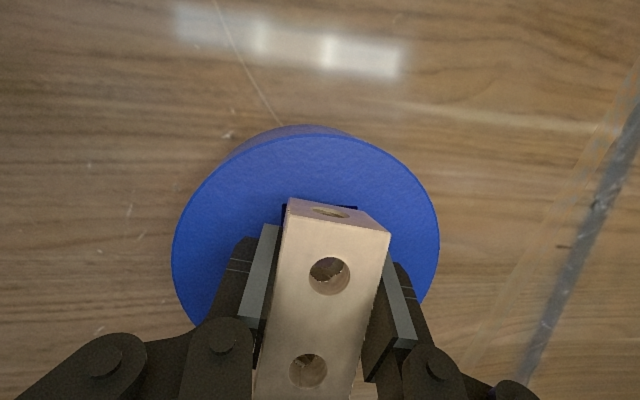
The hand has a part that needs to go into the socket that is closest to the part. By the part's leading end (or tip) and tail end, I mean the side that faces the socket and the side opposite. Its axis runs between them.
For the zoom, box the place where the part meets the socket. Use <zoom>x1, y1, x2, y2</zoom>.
<zoom>130, 50, 480, 400</zoom>
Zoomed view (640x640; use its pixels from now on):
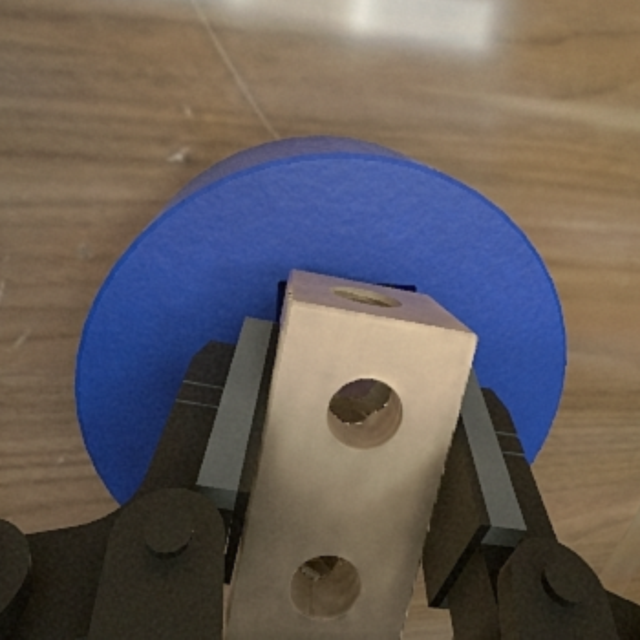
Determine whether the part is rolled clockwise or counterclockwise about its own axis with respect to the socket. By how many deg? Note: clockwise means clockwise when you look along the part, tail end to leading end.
Clockwise, 8°
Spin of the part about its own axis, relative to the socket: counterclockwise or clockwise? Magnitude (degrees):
Clockwise, 8°
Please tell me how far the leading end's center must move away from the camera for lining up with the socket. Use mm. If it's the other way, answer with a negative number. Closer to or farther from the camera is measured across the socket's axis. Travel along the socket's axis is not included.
+7.4
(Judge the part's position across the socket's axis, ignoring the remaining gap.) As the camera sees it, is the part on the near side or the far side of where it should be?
the near side
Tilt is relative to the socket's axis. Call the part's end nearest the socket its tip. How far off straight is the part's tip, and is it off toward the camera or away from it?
10°, away from the camera
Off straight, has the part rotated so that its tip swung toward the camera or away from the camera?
Away from the camera
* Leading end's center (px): [331, 419]
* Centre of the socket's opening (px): [337, 402]
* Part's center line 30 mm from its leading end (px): [344, 503]
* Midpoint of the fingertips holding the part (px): [347, 395]
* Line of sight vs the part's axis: 26°
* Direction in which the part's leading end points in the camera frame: [-0.10, -0.17, 0.98]
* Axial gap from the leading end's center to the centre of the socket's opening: 16.3 mm
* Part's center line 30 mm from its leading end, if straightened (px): [353, 531]
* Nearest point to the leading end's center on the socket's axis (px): [346, 444]
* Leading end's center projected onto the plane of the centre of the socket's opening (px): [323, 379]
